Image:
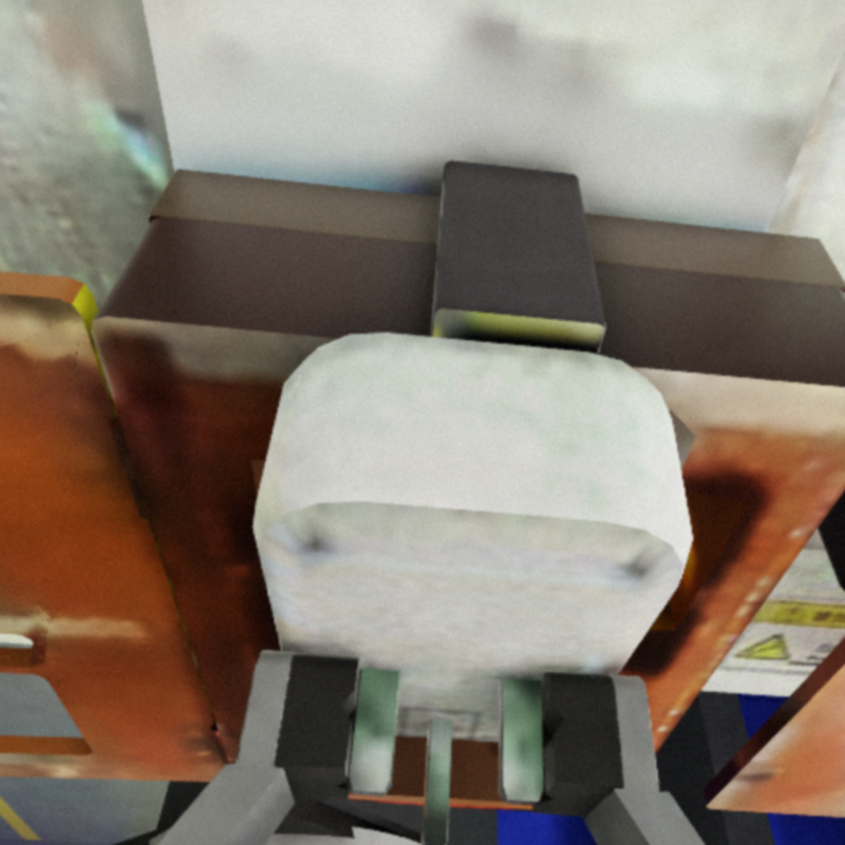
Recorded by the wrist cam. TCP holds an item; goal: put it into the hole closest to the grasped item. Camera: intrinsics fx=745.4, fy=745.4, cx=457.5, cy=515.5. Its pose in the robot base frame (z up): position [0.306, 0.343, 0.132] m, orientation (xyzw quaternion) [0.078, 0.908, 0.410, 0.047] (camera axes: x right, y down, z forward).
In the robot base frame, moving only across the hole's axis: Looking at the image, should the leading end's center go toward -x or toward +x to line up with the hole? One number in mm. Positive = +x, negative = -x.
-1.7

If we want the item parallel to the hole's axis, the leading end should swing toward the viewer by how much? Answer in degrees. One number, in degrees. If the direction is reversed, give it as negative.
-6

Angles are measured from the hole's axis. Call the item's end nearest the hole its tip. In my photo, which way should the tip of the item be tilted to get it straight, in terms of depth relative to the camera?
Away from the camera

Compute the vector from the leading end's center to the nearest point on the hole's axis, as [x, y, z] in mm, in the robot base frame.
[-1.7, 24.4, 0.0]

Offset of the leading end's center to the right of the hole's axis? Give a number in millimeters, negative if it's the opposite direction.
-5.8

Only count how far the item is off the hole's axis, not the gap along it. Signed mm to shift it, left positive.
-5.8 mm

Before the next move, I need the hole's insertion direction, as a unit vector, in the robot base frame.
[0.00, 0.00, -1.00]

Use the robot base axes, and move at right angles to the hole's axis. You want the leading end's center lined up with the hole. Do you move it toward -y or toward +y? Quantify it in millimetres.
+y, 24.4 mm

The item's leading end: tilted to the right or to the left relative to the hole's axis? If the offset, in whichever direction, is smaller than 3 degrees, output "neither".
neither

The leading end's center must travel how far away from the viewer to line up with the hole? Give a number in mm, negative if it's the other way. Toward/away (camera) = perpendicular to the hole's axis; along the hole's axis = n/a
23.8

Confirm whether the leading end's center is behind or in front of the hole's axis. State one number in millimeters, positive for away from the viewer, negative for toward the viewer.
-23.8

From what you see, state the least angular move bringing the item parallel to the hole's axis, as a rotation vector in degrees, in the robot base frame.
[6, -2, 0]

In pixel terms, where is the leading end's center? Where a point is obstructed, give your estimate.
(460, 501)

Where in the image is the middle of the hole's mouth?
(490, 557)

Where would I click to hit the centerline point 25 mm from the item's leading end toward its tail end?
(455, 629)

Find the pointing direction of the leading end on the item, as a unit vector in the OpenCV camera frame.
[0.03, -0.82, 0.57]

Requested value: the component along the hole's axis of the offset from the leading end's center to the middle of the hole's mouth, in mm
6.2 mm

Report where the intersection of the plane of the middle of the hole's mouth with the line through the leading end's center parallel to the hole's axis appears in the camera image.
(460, 476)

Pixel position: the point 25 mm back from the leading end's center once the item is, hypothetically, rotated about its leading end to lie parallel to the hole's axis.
(457, 621)
